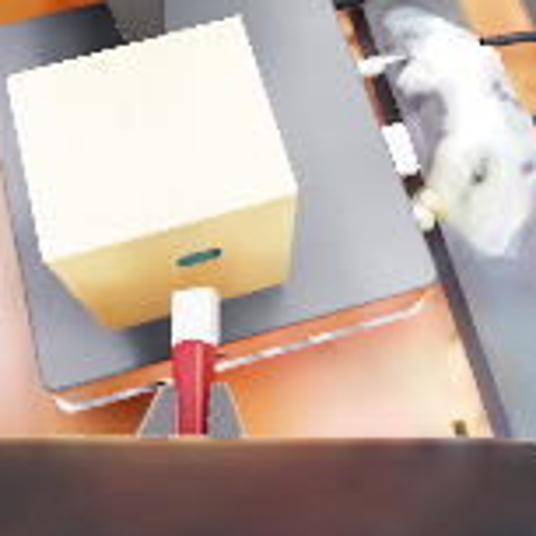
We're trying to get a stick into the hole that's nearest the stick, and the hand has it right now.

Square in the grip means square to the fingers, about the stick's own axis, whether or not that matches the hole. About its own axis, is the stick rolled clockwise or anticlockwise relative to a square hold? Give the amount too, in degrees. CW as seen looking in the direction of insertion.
Unclear from this view: probably between 2° clockwise and 38° anticlockwise. I'd look again from closer, or from another side.
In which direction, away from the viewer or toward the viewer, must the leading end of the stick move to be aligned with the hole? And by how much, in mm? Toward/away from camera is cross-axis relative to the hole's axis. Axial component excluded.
Unclear from this view: probably between 2 mm away and 13 mm away. I'd look again from closer, or from another side.
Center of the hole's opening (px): [199, 257]
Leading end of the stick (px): [195, 291]
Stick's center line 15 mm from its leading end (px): [194, 370]
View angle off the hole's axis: 74°
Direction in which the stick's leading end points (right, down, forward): [0.00, -0.92, 0.39]
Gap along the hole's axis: 8 mm
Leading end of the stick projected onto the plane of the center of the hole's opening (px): [185, 253]
